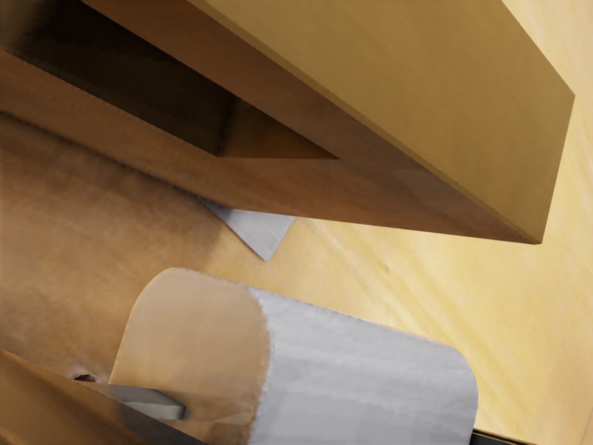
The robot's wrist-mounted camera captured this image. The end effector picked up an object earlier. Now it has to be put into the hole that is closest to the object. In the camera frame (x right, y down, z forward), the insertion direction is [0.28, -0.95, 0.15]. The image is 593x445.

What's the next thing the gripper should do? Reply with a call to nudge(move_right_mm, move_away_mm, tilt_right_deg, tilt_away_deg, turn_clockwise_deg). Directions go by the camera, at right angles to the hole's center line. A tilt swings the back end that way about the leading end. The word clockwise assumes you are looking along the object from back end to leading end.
nudge(-29.3, -5.5, -1, -1, 1)
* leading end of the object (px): [327, 308]
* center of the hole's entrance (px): [156, 95]
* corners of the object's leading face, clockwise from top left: [160, 261], [264, 289], [468, 348], [363, 319]
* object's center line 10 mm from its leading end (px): [307, 382]
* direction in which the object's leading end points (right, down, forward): [0.27, -0.95, 0.13]
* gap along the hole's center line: 1.94 cm
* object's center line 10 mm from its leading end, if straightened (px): [307, 381]
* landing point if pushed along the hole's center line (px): [364, 174]
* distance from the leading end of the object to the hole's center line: 2.99 cm
